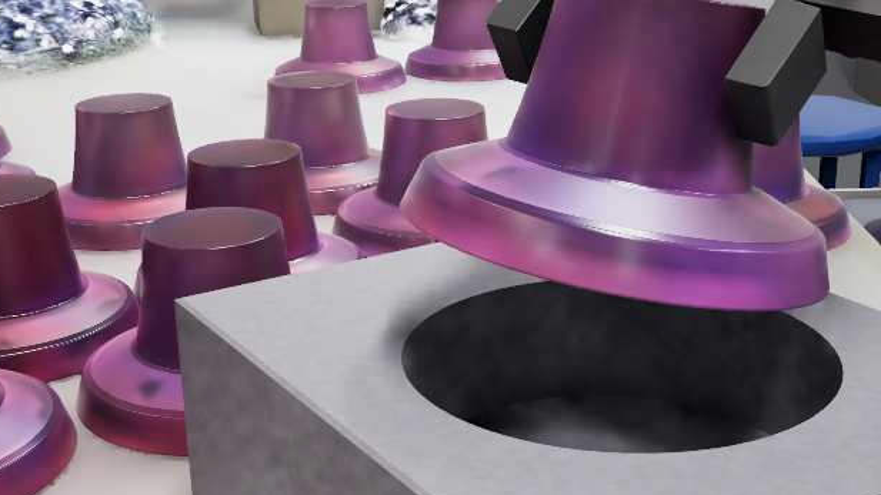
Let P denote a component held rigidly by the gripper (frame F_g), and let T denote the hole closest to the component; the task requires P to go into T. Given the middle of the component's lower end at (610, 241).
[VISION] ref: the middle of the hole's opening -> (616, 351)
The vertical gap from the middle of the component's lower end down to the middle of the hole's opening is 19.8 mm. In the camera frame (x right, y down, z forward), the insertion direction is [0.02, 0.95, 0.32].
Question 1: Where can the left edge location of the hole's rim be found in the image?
(404, 343)
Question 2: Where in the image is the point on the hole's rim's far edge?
(618, 278)
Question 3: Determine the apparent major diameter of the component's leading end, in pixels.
437
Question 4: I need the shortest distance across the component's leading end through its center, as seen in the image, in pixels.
91
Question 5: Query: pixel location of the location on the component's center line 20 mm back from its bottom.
(632, 136)
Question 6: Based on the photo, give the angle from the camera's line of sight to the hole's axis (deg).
66.8
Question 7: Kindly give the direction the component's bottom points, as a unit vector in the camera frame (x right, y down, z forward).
[-0.16, 0.96, 0.24]
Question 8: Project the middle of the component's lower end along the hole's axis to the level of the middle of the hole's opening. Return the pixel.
(608, 340)
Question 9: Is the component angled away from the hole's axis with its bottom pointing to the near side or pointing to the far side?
Near side
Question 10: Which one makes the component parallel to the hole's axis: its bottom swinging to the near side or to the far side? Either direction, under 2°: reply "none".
Far side
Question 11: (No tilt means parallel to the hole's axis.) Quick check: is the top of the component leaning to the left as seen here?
No.
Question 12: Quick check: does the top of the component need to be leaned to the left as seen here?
Yes.
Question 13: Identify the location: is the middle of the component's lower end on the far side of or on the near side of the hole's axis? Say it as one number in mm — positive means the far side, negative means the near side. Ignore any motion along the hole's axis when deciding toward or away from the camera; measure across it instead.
+5.3
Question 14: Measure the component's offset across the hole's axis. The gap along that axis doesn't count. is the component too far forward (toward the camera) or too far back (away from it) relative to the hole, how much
too far back, 5.3 mm
